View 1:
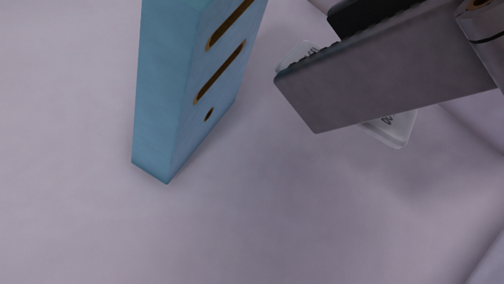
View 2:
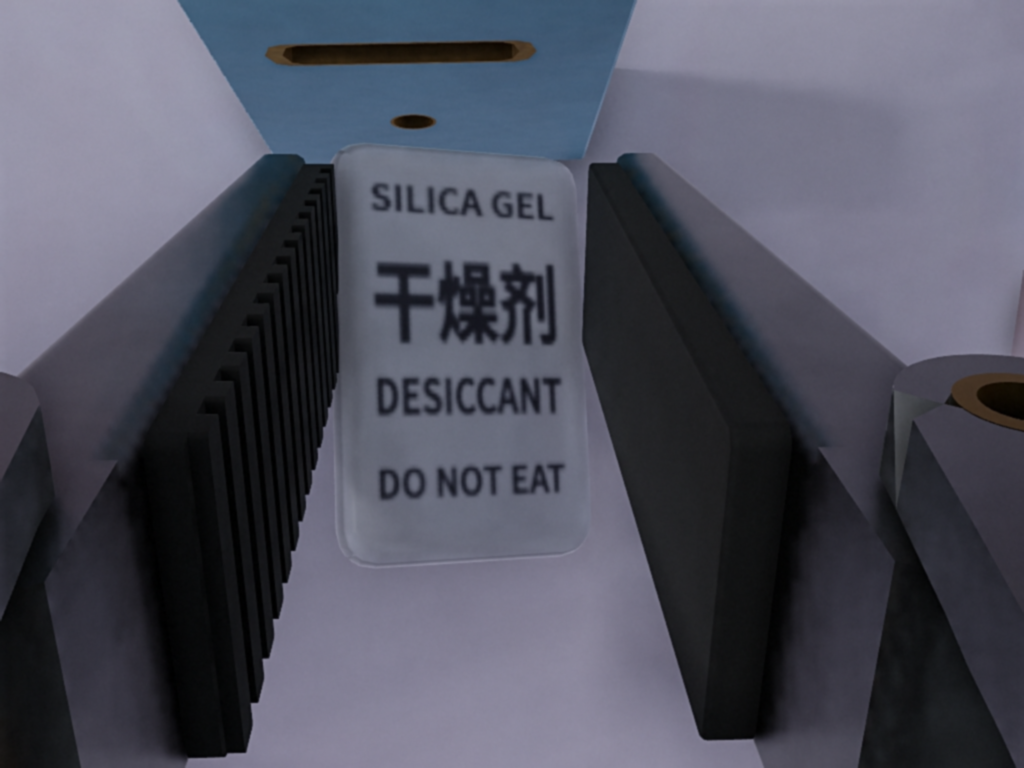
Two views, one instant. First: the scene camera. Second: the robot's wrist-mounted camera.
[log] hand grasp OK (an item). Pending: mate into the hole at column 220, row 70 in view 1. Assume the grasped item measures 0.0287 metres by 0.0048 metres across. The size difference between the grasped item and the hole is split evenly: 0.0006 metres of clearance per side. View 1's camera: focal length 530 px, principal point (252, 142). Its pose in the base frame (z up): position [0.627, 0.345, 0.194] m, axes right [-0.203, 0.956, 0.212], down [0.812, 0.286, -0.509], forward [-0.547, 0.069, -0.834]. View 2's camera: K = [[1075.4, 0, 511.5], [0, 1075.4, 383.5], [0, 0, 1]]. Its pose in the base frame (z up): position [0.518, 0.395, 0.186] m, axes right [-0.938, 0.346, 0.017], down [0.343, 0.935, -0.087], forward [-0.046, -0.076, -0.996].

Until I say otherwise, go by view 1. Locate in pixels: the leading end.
(286, 54)
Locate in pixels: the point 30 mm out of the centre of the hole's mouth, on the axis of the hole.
(295, 116)
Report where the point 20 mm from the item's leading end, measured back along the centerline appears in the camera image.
(341, 86)
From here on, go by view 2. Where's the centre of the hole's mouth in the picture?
(401, 53)
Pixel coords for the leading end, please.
(456, 149)
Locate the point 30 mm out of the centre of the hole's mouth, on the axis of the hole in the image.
(407, 287)
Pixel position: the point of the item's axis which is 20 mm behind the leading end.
(462, 328)
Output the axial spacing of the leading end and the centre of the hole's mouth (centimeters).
1.77
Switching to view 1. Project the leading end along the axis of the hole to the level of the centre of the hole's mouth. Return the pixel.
(240, 26)
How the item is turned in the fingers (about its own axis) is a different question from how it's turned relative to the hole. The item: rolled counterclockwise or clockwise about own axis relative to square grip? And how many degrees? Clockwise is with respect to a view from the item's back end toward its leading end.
18 degrees clockwise
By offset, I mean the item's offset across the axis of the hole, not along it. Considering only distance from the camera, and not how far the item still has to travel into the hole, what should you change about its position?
Move it farther from the camera
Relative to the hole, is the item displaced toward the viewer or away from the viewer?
Toward the viewer
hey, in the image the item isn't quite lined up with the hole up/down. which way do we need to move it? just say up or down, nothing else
down
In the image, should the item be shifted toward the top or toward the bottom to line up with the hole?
Toward the bottom
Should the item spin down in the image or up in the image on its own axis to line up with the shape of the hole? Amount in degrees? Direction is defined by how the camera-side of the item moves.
19 degrees down
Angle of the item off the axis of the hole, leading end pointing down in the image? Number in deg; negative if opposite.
1
